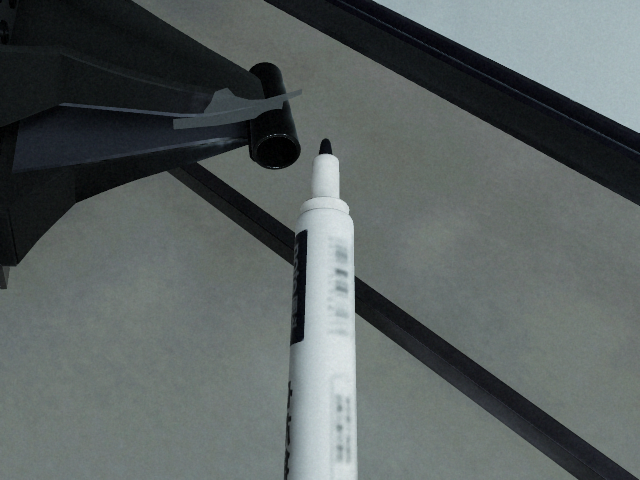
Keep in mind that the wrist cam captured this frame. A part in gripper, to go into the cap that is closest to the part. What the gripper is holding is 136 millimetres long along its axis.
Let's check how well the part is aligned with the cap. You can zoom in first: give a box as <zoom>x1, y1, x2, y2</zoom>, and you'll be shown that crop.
<zoom>210, 30, 440, 260</zoom>
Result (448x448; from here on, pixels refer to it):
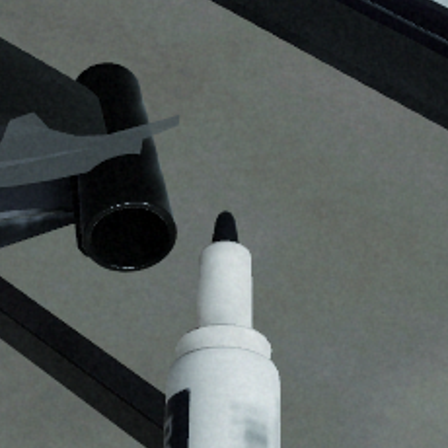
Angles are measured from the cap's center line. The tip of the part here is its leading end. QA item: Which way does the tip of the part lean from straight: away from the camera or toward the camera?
The tip leans 9° toward the camera.
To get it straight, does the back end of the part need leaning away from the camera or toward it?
Toward the camera
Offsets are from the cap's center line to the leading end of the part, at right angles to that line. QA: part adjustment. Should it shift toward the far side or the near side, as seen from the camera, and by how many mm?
Far side, 5.2 mm
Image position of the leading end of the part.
(225, 212)
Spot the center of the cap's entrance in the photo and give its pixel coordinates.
(130, 239)
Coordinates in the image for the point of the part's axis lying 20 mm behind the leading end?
(223, 331)
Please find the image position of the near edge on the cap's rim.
(122, 210)
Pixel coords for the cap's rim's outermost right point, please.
(168, 231)
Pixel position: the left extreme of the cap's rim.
(91, 247)
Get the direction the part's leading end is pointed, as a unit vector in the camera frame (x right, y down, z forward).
[0.02, -0.89, 0.46]
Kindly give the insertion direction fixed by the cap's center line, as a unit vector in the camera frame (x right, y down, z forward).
[-0.16, -0.78, 0.60]
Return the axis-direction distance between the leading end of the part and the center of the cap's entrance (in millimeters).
4.1
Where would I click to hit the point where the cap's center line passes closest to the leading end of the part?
(133, 258)
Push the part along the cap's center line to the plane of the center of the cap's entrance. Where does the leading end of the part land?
(221, 193)
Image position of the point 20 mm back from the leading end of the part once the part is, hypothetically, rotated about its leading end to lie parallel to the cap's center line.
(251, 314)
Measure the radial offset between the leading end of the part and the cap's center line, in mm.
15.4
